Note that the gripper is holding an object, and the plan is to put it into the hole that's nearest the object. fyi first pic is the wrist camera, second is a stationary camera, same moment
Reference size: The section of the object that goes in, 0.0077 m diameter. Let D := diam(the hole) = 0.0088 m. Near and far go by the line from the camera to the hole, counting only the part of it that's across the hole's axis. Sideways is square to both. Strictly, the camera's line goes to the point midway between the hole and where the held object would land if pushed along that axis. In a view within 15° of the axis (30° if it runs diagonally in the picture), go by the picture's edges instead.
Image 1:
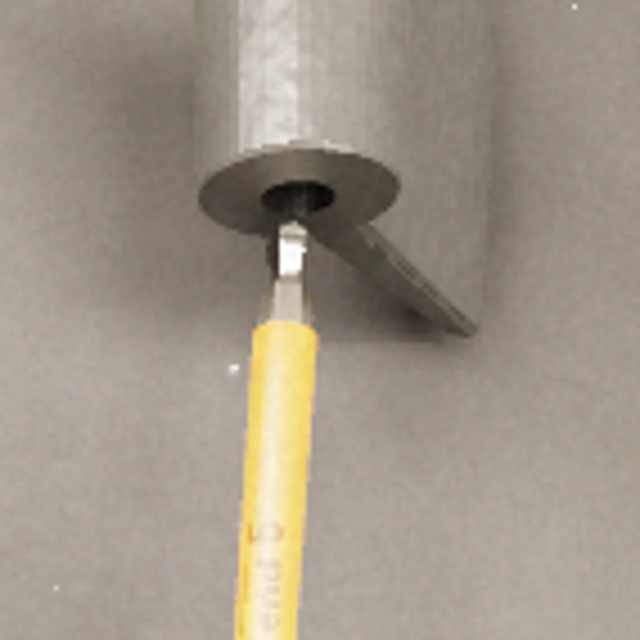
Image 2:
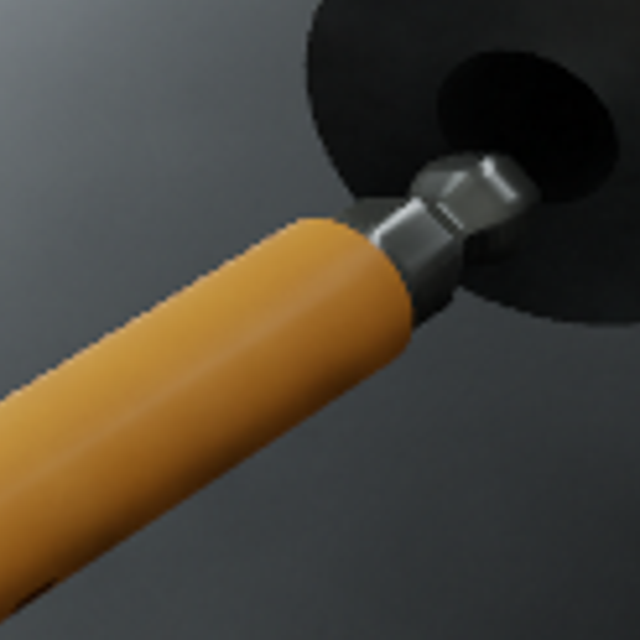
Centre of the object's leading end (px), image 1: [292, 230]
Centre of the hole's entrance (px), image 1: [298, 198]
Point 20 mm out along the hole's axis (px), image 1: [296, 386]
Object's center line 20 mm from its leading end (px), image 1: [280, 406]
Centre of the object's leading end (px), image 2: [502, 190]
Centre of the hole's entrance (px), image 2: [524, 128]
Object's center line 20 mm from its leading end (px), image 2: [224, 368]
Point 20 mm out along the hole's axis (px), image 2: [294, 351]
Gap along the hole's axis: 2.5 mm
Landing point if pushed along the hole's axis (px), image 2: [528, 164]
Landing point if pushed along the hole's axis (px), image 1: [292, 206]
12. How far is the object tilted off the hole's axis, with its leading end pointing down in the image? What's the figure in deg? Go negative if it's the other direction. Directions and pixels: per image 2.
8
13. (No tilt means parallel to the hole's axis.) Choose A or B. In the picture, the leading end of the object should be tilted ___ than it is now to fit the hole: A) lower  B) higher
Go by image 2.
B
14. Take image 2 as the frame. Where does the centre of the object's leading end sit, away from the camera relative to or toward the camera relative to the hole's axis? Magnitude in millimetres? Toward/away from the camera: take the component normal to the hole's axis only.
Away, 1.6 mm
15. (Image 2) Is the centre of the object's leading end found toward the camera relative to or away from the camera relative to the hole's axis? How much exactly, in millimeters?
Away, 1.6 mm
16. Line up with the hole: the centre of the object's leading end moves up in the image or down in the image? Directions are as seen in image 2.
Up
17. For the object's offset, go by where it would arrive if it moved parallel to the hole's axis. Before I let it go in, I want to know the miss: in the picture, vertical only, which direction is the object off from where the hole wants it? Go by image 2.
Down
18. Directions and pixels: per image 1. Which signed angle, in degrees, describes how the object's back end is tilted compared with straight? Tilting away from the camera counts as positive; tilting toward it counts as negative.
-8°
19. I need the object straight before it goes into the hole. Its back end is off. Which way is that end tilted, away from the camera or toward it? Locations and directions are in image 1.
Toward the camera.
